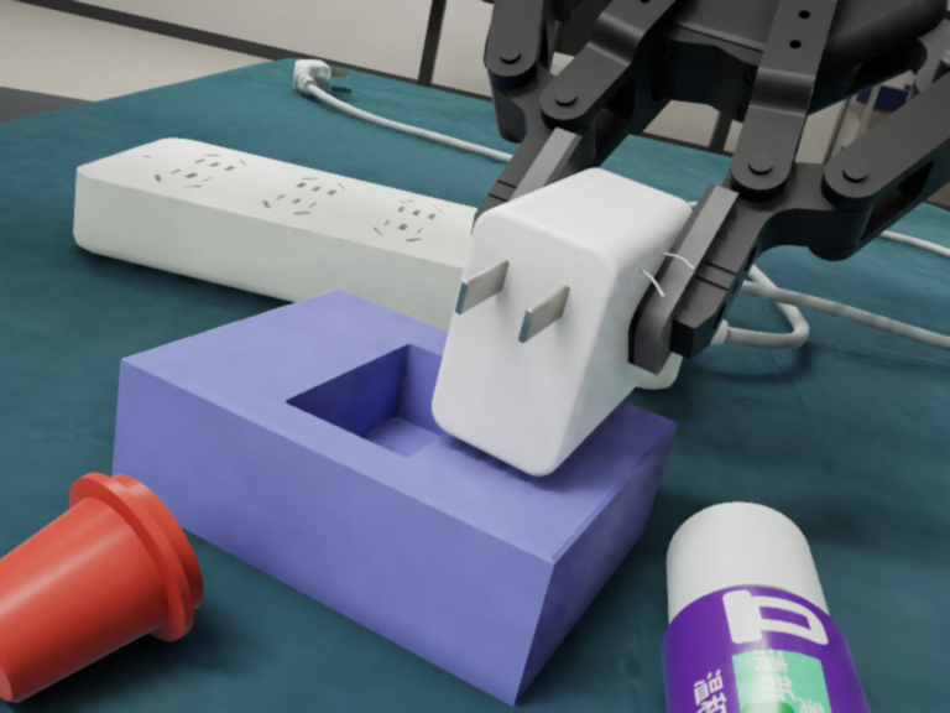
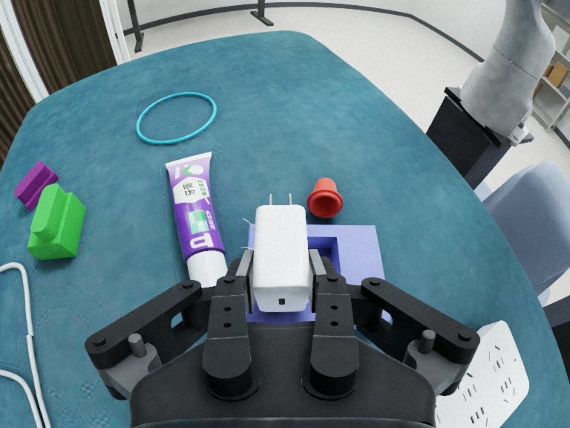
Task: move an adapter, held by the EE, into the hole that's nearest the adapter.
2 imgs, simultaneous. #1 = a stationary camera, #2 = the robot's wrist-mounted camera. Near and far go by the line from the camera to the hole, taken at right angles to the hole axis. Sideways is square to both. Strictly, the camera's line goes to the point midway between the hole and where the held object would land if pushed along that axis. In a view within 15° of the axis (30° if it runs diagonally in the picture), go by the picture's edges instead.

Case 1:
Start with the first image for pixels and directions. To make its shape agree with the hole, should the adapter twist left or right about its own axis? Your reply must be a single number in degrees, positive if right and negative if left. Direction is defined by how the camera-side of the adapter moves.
0

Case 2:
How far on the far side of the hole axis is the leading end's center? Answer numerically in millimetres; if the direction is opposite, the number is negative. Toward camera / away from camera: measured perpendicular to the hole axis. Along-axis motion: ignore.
-3.2

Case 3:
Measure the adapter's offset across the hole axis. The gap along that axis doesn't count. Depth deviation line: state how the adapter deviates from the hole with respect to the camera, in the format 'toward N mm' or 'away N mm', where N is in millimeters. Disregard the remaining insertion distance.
toward 3.2 mm

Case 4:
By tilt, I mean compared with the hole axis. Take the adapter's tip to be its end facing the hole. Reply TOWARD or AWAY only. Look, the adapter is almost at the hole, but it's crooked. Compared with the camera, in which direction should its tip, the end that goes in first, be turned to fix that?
TOWARD

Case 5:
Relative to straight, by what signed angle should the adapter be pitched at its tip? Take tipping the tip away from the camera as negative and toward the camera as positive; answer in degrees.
+5°

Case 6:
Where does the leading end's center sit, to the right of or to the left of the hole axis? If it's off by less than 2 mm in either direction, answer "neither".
Right

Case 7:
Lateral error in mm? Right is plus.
29.3 mm

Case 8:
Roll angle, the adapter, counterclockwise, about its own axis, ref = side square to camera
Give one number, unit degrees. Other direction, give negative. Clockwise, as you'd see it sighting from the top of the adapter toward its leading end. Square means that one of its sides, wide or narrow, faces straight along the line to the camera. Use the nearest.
-17

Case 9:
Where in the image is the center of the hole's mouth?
(408, 393)

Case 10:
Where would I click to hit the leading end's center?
(537, 409)

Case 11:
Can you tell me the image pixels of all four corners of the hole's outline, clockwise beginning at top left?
(282, 401), (409, 343), (516, 386), (407, 458)

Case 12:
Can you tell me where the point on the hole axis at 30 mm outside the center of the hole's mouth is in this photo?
(433, 270)

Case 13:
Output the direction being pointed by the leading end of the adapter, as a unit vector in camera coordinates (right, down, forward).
[-0.22, 0.86, 0.46]

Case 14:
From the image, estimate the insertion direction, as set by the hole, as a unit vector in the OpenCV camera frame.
[-0.21, 0.90, 0.37]

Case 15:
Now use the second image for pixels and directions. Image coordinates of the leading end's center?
(281, 277)

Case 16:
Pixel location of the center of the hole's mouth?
(319, 268)

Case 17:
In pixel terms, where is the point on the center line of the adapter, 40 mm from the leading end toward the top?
(281, 250)

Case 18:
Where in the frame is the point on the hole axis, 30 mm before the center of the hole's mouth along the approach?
(328, 252)

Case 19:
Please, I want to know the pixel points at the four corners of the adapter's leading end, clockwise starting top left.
(263, 245), (298, 245), (302, 311), (262, 312)

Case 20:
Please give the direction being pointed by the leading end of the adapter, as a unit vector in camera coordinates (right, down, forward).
[0.00, 0.59, 0.81]

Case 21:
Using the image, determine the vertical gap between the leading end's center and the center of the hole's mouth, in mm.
4.8 mm

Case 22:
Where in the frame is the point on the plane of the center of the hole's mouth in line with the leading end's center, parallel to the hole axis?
(281, 279)

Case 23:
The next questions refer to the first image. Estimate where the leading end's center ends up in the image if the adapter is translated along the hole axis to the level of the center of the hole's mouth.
(532, 428)

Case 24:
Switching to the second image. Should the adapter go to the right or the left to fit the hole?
It should go to the right.
